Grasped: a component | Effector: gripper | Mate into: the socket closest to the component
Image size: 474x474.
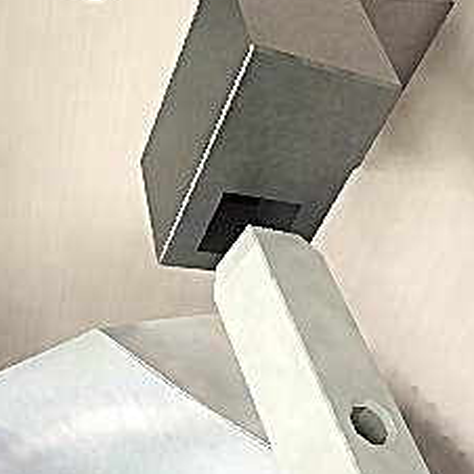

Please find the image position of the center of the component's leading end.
(257, 250)
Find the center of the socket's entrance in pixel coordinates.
(249, 227)
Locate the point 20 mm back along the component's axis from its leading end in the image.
(305, 359)
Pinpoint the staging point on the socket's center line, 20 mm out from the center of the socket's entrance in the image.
(277, 329)
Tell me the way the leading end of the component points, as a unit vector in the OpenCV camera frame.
[-0.42, -0.76, 0.50]
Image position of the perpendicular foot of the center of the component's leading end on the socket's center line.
(258, 259)
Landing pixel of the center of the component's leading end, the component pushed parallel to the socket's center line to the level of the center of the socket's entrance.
(249, 219)
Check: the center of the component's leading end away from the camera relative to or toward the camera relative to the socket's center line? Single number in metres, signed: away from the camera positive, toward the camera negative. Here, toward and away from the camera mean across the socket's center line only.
-0.0019
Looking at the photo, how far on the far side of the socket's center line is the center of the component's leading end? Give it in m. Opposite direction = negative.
-0.0019
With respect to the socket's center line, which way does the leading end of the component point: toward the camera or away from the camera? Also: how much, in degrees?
toward, 4°
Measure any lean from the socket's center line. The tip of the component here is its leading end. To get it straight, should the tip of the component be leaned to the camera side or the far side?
Lean it 4° to the far side.
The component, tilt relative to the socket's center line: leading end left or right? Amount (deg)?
left, 7°
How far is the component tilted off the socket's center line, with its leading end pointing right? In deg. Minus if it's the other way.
-7
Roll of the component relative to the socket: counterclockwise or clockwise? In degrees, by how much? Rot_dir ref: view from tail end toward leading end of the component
clockwise, 11°
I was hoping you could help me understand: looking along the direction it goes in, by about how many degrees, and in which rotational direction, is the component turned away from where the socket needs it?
11° clockwise
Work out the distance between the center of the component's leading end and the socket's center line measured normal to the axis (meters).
0.0020 m
